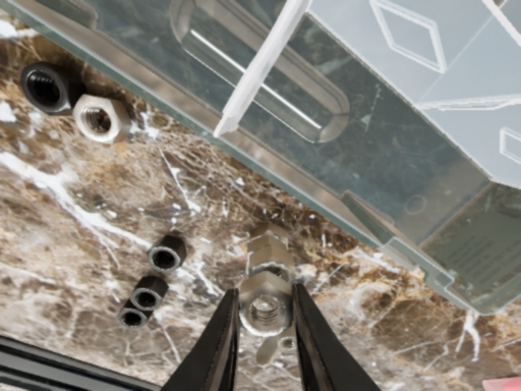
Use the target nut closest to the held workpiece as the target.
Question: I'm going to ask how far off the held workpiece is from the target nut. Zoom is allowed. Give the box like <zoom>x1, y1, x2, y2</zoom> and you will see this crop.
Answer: <zoom>240, 240, 360, 360</zoom>
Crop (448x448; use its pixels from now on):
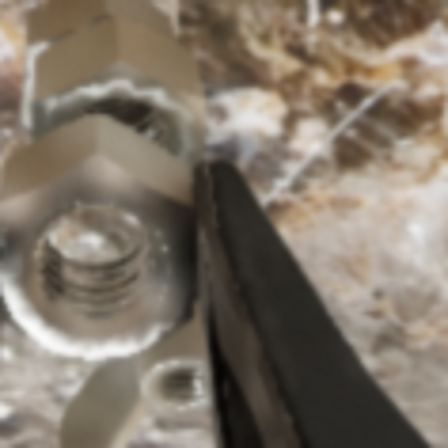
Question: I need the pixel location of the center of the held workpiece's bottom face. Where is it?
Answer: [93, 205]
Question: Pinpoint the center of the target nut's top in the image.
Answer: [118, 147]
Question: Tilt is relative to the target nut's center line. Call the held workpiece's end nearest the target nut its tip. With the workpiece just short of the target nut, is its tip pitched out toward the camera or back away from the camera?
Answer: Back away from the camera
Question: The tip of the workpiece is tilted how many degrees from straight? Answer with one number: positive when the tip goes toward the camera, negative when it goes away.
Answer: -15°
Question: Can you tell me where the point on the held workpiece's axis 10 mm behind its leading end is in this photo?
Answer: [94, 256]
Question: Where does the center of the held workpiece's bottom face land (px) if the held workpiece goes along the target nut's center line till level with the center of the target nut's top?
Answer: [92, 172]
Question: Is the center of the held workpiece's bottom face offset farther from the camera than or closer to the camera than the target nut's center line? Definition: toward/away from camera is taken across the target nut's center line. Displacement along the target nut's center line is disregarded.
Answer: farther
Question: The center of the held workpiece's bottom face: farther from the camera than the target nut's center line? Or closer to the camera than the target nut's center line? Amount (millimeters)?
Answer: farther, 4.1 mm
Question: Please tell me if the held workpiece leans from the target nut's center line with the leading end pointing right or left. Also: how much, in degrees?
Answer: 0°
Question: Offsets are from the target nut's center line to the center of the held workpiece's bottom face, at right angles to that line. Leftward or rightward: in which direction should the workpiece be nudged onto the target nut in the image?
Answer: Rightward
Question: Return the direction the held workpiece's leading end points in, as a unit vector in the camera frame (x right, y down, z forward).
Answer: [0.01, -0.11, 0.99]
